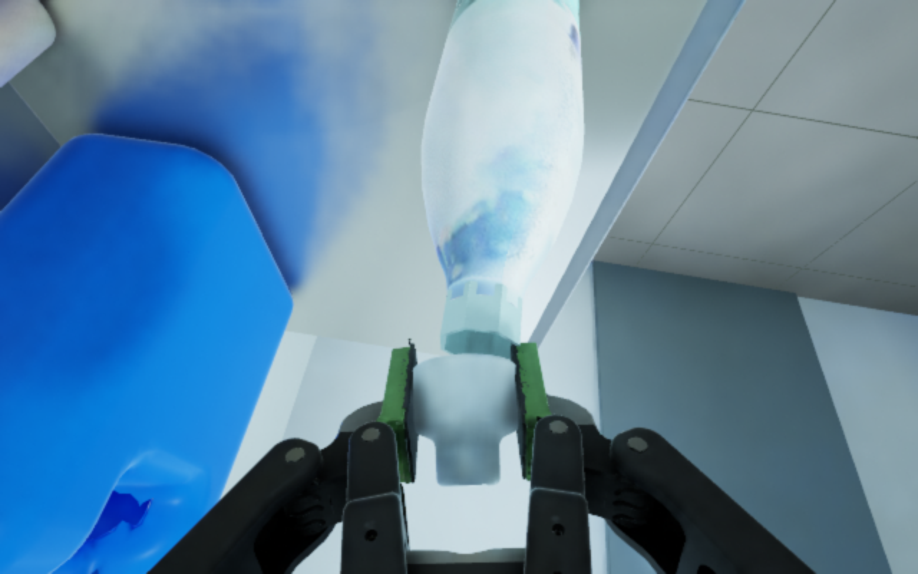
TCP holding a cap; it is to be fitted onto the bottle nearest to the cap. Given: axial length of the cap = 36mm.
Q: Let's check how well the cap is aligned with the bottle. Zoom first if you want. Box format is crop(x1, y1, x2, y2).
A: crop(340, 240, 600, 500)
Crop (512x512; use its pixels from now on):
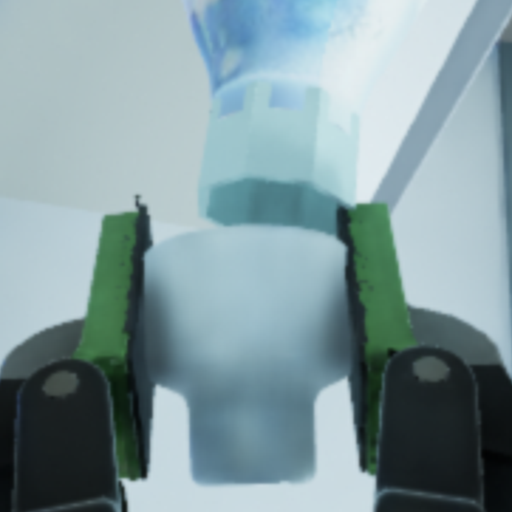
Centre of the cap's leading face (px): x=246, y=251
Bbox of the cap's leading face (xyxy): [144, 221, 348, 275]
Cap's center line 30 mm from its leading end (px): x=252, y=442
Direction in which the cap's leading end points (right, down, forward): [-0.03, -0.91, 0.42]
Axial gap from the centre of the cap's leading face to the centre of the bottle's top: 9.3 mm
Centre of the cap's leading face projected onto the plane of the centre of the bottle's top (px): x=252, y=202
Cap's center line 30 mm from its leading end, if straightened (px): x=222, y=436
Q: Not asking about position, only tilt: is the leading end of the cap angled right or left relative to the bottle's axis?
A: Left
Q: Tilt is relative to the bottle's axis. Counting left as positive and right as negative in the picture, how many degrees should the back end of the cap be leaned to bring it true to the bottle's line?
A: 9°
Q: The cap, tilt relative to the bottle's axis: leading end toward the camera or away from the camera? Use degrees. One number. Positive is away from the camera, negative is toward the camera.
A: -8
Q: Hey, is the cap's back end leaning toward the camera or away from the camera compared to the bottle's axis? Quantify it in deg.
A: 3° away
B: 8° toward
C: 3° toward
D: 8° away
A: D
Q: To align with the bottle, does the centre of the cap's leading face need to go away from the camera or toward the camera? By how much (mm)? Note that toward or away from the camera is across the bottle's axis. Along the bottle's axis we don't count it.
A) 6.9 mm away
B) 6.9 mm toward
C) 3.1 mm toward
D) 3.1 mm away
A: D
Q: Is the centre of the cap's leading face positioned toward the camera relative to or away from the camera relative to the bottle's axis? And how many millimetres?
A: Toward, 3.1 mm
